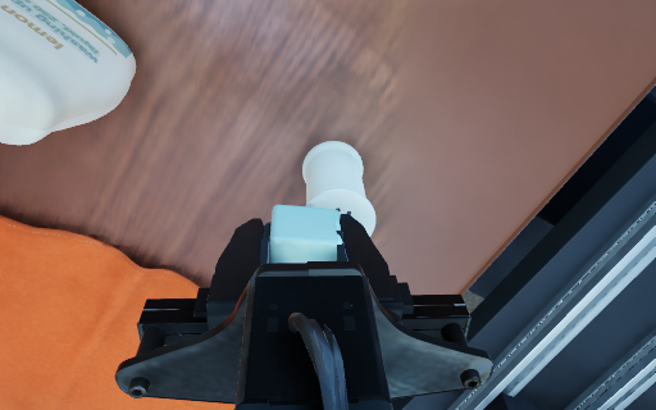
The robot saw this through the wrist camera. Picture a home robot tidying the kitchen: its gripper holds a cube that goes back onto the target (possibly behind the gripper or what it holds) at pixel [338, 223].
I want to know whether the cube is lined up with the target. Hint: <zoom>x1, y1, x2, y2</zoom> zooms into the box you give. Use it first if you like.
<zoom>200, 70, 450, 320</zoom>
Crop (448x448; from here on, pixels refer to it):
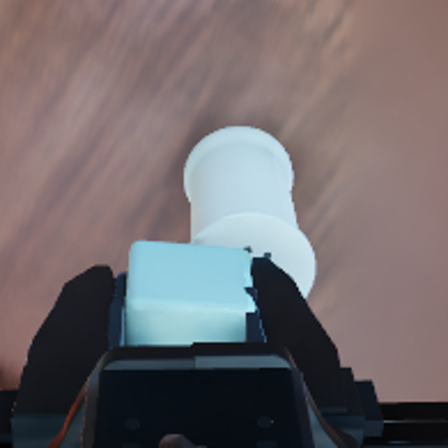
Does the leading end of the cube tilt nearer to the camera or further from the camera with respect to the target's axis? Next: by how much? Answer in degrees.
1° further
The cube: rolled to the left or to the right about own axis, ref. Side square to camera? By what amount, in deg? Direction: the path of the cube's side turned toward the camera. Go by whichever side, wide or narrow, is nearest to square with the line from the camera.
7° right
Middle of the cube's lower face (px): [185, 291]
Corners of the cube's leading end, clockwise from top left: [131, 236], [251, 245], [236, 343], [123, 335]
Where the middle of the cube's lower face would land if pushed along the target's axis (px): [185, 274]
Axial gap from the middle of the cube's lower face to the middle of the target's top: 7 mm
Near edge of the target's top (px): [246, 214]
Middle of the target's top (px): [248, 273]
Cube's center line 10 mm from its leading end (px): [186, 317]
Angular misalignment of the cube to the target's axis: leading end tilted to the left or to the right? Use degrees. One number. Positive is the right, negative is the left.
-1
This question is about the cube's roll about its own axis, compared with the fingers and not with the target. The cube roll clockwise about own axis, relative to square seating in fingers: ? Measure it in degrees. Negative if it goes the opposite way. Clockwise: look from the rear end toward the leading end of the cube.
+5
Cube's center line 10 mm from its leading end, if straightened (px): [185, 318]
